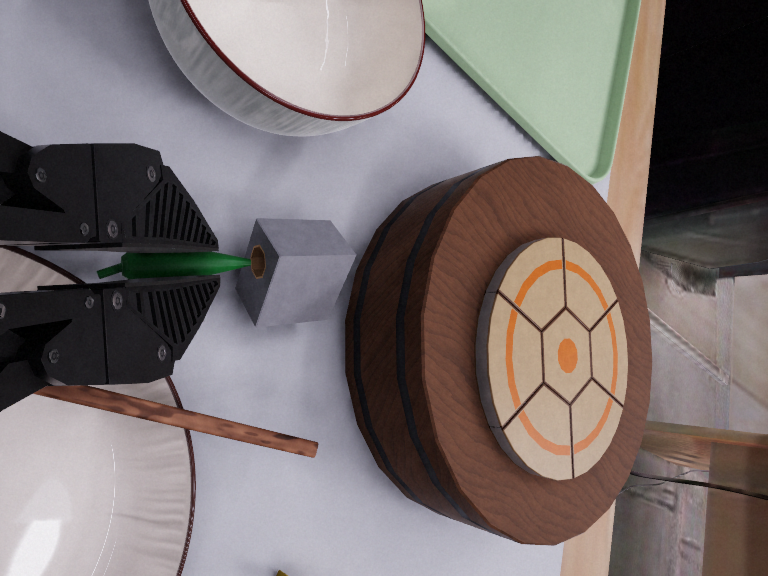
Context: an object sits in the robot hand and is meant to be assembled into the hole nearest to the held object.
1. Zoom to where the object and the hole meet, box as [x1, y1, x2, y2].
[130, 180, 290, 340]
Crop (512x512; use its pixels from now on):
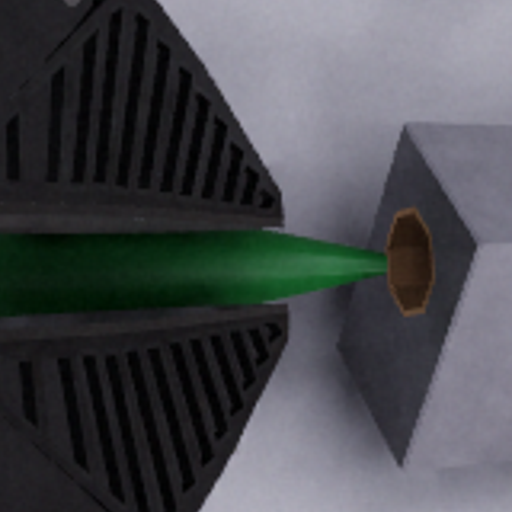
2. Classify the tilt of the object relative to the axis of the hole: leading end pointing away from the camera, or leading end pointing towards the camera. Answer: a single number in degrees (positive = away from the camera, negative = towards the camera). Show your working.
Leading end at x=385, y=263
30 mm back along its center line: x=139, y=270
If it were straight, that would be at x=148, y=269
The difference has a component of 11.0 px away from the camera
At about 2.66 px/mm, that's 11.0 / 2.66 = 4.1 mm
Its rear end leans asin(4.1 / 30) = 8° that way, so its leading end points towards the camera
So: -8
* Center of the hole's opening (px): x=409, y=262
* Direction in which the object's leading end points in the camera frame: [0.86, -0.06, 0.51]
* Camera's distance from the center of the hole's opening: 22.9 cm
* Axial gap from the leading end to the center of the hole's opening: 3.6 mm
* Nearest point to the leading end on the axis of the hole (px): x=383, y=262
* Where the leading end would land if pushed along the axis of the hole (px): x=411, y=262
